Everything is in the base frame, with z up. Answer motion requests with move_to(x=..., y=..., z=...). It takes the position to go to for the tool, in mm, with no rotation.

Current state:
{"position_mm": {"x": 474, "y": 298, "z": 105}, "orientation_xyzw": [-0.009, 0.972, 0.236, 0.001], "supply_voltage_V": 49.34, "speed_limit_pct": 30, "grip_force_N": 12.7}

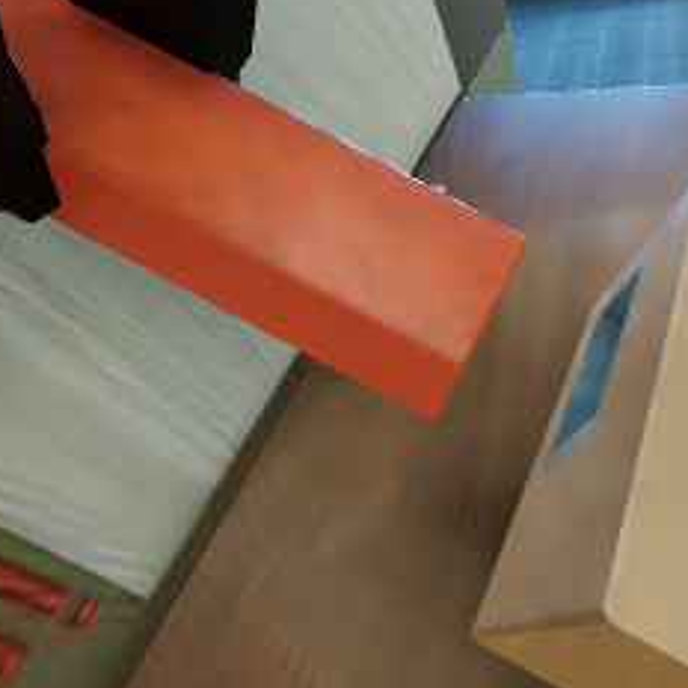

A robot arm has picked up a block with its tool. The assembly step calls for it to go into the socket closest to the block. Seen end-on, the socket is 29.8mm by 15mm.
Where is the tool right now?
{"x": 474, "y": 298, "z": 105}
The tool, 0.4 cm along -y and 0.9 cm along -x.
move_to(x=465, y=294, z=105)
